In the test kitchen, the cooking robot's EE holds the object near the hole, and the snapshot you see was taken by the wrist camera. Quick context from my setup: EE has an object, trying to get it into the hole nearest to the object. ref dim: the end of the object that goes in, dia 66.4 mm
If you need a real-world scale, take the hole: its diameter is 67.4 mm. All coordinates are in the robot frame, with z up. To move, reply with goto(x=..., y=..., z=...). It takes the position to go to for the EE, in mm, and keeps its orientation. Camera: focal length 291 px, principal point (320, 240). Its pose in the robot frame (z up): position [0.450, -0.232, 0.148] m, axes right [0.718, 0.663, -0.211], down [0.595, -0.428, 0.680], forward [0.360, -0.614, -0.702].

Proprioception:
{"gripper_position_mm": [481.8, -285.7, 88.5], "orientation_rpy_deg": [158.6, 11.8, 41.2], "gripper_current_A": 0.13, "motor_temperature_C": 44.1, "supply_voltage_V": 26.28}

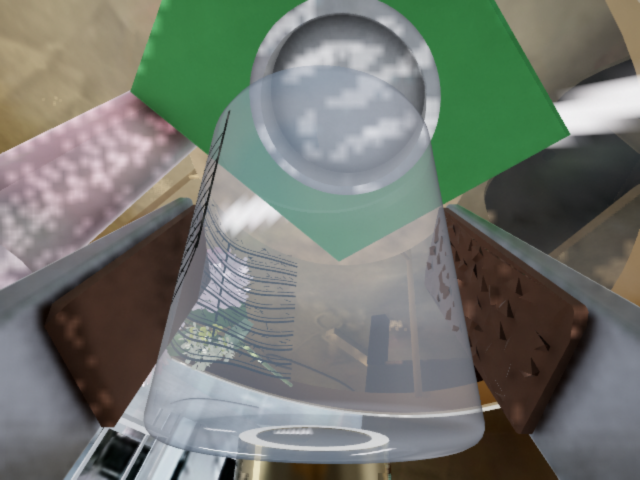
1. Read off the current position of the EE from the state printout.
[481.8, -285.7, 88.5]
